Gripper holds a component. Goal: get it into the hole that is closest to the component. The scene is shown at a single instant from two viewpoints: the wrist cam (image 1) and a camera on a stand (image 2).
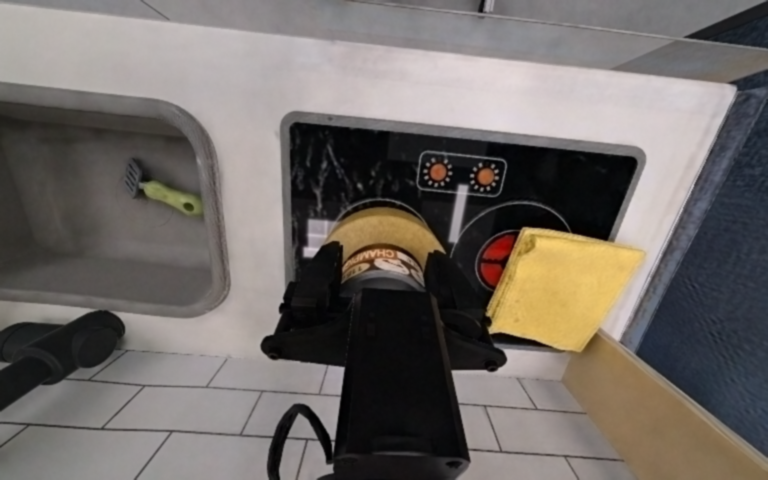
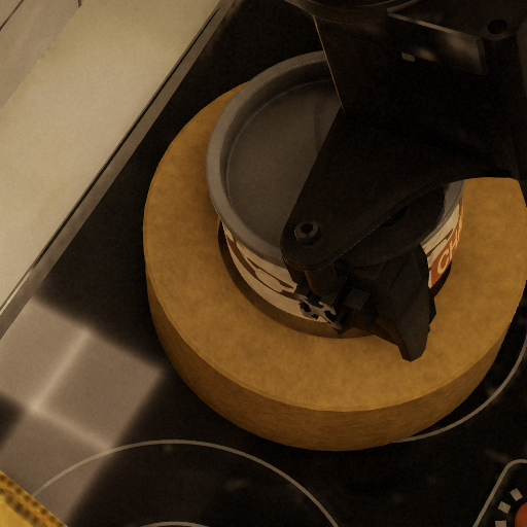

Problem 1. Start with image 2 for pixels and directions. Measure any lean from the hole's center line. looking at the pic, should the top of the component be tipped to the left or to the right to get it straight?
right
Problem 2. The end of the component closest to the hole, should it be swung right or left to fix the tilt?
It should be swung left.
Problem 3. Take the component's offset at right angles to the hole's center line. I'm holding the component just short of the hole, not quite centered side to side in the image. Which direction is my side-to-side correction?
Leftward.
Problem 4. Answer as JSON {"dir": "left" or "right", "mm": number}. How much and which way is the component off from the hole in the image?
{"dir": "right", "mm": 1.0}
